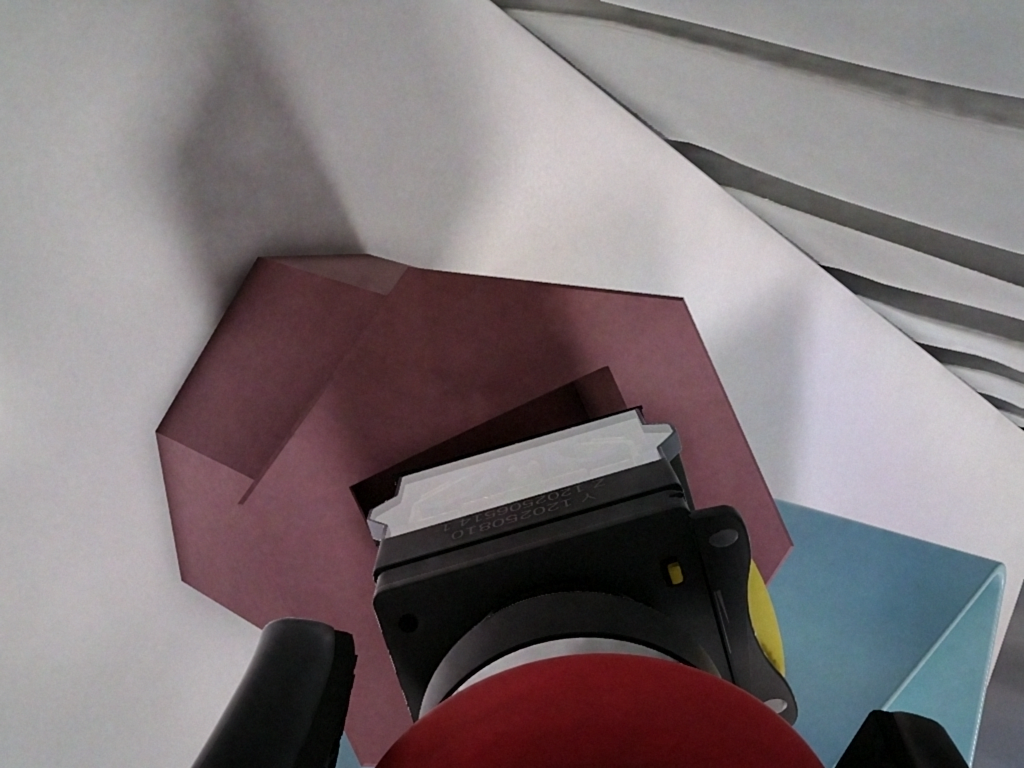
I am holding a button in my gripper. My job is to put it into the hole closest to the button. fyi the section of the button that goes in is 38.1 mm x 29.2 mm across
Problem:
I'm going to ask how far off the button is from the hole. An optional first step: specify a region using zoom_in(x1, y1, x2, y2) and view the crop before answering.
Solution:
zoom_in(290, 178, 880, 768)
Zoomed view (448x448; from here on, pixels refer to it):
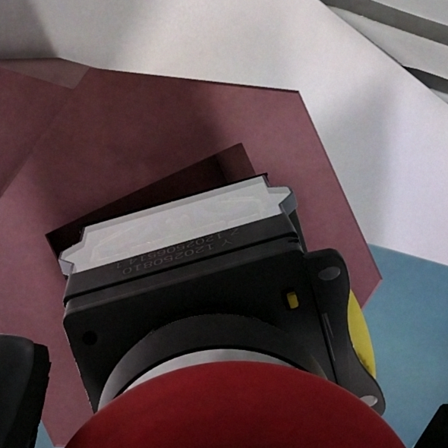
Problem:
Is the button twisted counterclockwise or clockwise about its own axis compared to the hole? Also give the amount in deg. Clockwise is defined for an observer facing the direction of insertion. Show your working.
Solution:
Across its leading end, its midline runs from (102, 300) to (287, 247)
Matched to the hole, that would run from (106, 310) to (283, 236)
So it's rolled about 7° clockwise
Final answer: 7° clockwise
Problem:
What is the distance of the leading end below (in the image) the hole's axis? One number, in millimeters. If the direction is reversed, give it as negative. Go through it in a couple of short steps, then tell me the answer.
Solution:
Leading end at (194, 274), hole at (180, 264)
Gap along the axis ≈ 12.2 mm
Pushed straight in, it lands at (182, 266)
Its miss has a component of 2.2 px down in the image
Scale that way ≈ 5.27 px/mm
Offset = 2.2 / 5.27 = 0.4 mm
Final answer: 0.4
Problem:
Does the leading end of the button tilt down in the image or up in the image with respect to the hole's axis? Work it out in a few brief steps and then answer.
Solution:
Leading end at (194, 274)
50 mm back along its center line: (215, 422)
If it were straight, that would be at (273, 322)
The difference has a component of 101.8 px down in the image
At about 8.37 px/mm, that's 101.8 / 8.37 = 12.2 mm
Its tail end leans asin(12.2 / 50) = 14° that way, so its leading end points up in the image
Final answer: Up
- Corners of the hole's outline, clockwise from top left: (44, 233), (241, 141), (309, 293), (117, 390)
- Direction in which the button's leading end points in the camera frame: [-0.02, -0.23, 0.97]
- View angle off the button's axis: 21°
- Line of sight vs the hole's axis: 12°
